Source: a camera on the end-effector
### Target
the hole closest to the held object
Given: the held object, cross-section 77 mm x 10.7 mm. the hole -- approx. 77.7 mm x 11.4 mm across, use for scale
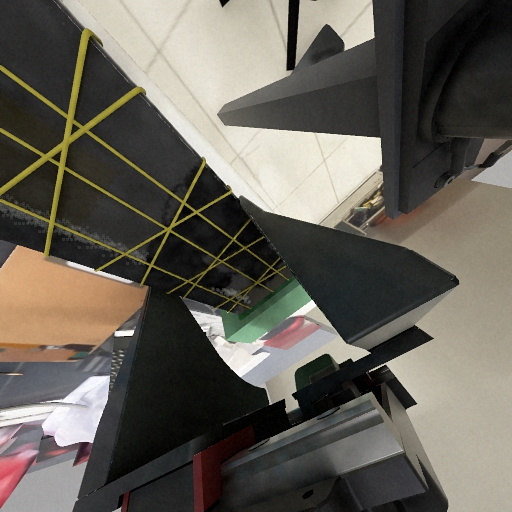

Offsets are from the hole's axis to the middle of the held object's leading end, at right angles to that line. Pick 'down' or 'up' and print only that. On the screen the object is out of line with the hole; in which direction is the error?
up
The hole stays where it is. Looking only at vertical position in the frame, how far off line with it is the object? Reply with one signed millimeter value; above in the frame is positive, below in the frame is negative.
+5 mm
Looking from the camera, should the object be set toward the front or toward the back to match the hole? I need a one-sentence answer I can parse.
It should be set toward the back.
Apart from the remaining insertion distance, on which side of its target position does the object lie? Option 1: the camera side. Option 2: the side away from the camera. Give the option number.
1
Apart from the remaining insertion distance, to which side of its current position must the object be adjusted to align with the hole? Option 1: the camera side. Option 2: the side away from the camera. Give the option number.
2
